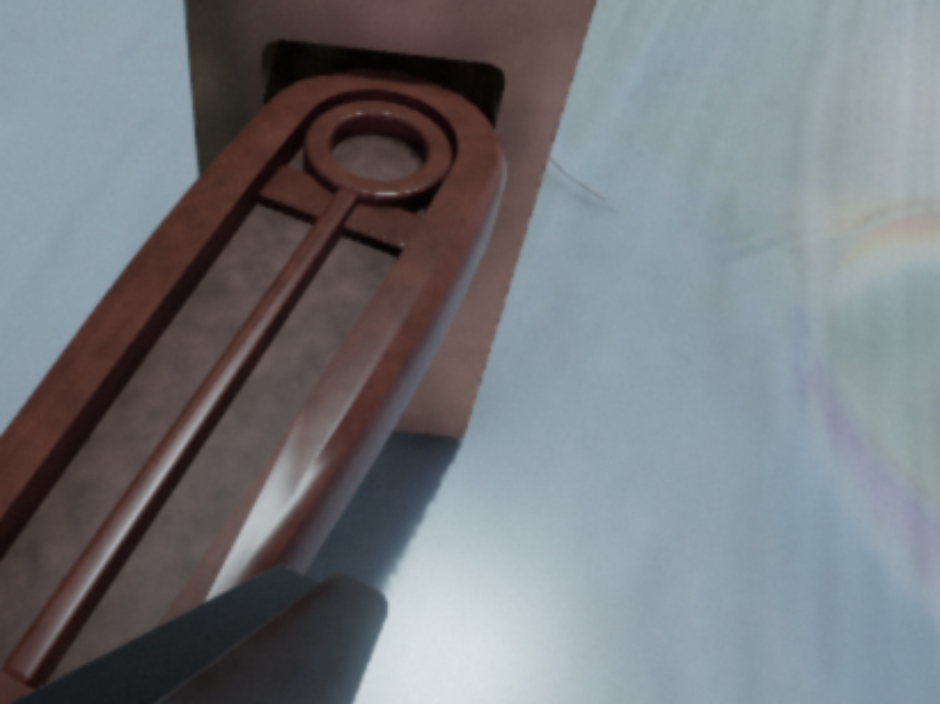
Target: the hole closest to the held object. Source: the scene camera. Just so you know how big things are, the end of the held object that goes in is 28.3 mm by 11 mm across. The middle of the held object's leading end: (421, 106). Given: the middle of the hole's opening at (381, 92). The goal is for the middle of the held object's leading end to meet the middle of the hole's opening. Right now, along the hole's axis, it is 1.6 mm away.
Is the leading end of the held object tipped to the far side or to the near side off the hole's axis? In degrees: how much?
Far side, 1°

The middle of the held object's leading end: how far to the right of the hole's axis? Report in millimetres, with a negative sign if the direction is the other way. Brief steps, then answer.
Leading end at (421, 106), hole at (381, 92)
Gap along the axis ≈ 1.6 mm
Pushed straight in, it lands at (421, 98)
Its miss has a component of 40.4 px right
Scale that way ≈ 8.18 px/mm
Offset = 40.4 / 8.18 = 4.9 mm
So: 4.9

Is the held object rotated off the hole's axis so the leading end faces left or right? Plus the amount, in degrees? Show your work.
Leading end at (421, 106)
50 mm back along its center line: (200, 432)
If it were straight, that would be at (401, 486)
The difference has a component of 205.8 px left
At about 12.27 px/mm, that's 205.8 / 12.27 = 16.8 mm
Its back end leans asin(16.8 / 50) = 20° that way, so its leading end points right
So: Right, 20°

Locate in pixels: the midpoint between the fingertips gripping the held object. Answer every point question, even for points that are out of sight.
(6, 692)

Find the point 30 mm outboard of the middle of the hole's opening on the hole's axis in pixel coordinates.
(361, 277)

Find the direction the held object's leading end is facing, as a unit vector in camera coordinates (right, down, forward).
[0.39, -0.63, 0.67]

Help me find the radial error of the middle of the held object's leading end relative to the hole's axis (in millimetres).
5.0 mm
